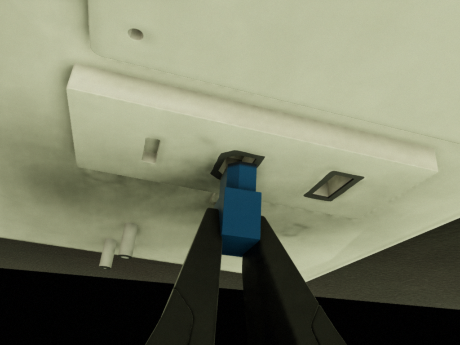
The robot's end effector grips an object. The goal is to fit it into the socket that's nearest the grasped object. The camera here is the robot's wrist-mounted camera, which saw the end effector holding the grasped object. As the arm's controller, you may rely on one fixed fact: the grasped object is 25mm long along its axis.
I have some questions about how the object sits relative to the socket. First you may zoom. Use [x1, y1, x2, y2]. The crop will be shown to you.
[140, 110, 310, 280]
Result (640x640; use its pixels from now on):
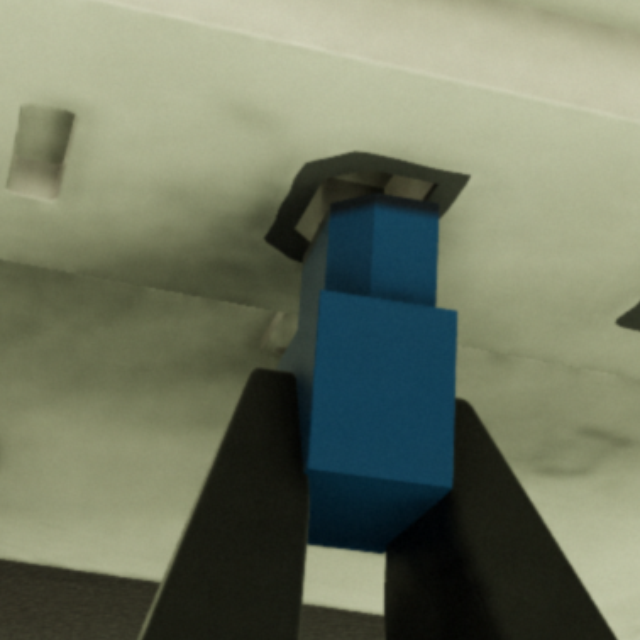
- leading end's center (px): (364, 238)
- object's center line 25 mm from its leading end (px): (348, 510)
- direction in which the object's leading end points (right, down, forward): [0.06, -0.89, 0.45]
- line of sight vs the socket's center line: 63 degrees
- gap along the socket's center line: 3.1 mm
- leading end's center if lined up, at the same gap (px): (354, 247)
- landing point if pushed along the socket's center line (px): (367, 208)

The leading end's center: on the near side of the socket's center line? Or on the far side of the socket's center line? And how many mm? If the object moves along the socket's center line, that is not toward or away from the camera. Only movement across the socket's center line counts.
near side, 2.0 mm

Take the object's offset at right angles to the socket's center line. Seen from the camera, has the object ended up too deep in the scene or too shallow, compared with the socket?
Too shallow

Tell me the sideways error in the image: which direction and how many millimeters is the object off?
Right, 0.8 mm

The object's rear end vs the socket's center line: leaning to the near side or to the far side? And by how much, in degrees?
0 degrees

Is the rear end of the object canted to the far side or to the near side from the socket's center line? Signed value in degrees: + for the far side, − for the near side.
0

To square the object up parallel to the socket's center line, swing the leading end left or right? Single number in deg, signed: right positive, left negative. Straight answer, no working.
1
